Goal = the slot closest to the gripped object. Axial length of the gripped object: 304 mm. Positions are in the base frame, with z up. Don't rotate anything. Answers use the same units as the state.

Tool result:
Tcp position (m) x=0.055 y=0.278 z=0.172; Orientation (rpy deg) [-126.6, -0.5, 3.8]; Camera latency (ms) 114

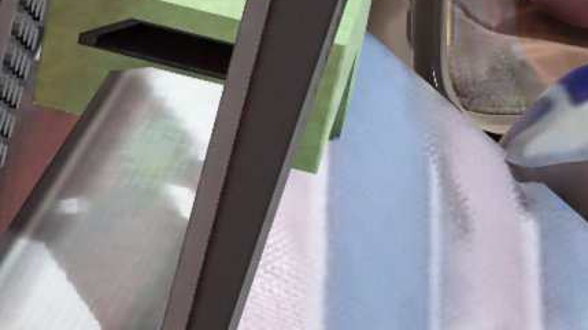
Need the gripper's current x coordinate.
0.055 m

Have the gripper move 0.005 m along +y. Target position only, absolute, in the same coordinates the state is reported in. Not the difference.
x=0.055 y=0.283 z=0.172
